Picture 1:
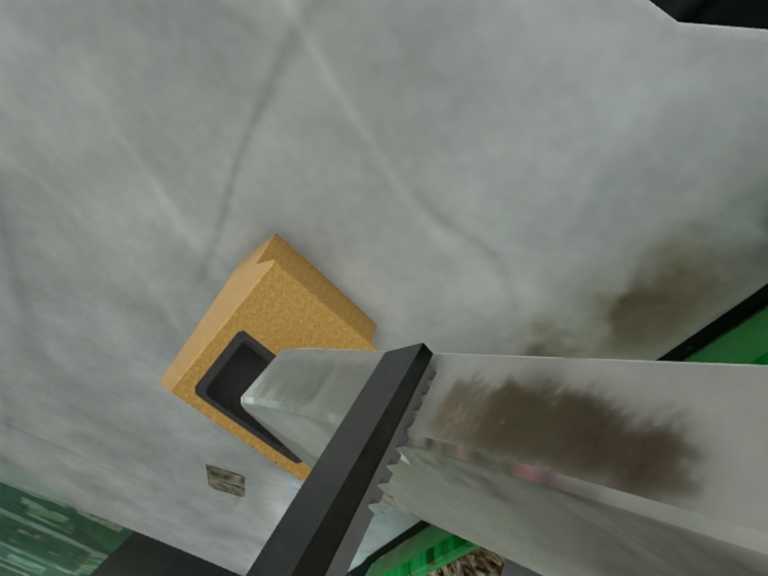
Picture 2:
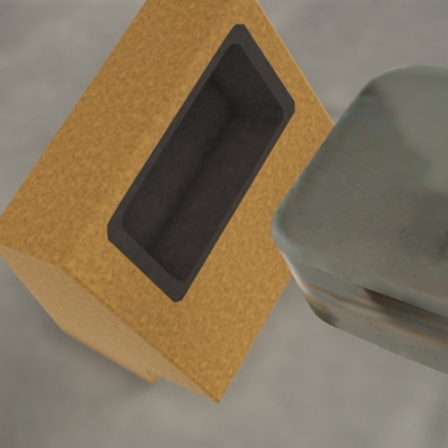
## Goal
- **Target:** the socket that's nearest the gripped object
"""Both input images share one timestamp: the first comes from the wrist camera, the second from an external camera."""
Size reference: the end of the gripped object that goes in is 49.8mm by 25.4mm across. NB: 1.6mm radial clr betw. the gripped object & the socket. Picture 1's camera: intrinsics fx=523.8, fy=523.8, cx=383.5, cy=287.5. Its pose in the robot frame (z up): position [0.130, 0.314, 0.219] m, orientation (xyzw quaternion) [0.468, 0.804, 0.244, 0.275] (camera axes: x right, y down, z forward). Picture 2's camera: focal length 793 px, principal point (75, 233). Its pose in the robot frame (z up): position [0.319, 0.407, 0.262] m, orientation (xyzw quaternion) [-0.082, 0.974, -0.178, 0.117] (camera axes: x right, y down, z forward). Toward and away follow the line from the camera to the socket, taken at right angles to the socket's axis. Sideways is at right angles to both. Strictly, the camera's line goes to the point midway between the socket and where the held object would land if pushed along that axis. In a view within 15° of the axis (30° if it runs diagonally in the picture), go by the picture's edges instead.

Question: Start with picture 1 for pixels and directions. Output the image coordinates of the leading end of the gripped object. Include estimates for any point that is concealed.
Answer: (298, 412)
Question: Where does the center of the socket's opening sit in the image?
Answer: (270, 399)
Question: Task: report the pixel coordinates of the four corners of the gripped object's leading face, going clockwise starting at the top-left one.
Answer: (284, 353), (350, 418), (312, 470), (239, 405)
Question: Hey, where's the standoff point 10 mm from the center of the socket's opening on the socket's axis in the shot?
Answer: (278, 402)
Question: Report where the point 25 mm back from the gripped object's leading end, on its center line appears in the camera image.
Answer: (327, 420)
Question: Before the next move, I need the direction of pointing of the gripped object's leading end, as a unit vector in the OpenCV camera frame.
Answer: [-0.55, 0.08, 0.83]
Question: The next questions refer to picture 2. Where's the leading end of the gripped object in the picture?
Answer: (334, 185)
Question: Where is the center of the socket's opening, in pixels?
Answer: (208, 164)
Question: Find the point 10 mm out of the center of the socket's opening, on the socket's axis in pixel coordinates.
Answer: (240, 169)
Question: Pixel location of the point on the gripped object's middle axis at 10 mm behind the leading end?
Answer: (379, 195)
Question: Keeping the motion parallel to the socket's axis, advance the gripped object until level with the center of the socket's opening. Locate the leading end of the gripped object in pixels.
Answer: (207, 163)
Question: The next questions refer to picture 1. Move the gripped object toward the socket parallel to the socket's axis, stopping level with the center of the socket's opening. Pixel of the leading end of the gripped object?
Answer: (270, 399)
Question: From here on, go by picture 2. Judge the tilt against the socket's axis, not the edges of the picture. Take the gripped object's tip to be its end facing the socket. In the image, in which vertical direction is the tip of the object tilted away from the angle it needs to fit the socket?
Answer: Up
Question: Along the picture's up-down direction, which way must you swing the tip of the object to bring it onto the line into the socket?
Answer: Downward
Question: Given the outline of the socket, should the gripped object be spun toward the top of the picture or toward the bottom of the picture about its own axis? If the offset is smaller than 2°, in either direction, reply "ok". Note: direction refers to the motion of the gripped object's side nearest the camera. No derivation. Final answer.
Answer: Down
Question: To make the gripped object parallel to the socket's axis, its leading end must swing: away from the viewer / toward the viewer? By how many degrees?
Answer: Away, 3°
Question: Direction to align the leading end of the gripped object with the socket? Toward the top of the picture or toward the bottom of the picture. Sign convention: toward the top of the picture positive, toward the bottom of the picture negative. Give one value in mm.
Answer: -0.2
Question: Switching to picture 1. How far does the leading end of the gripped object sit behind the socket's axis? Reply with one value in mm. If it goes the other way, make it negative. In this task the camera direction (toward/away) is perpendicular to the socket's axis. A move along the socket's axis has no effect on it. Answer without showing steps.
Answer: -0.2
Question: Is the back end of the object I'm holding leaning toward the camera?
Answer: No.
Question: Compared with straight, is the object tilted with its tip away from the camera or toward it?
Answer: It's tilted with its tip toward the camera.
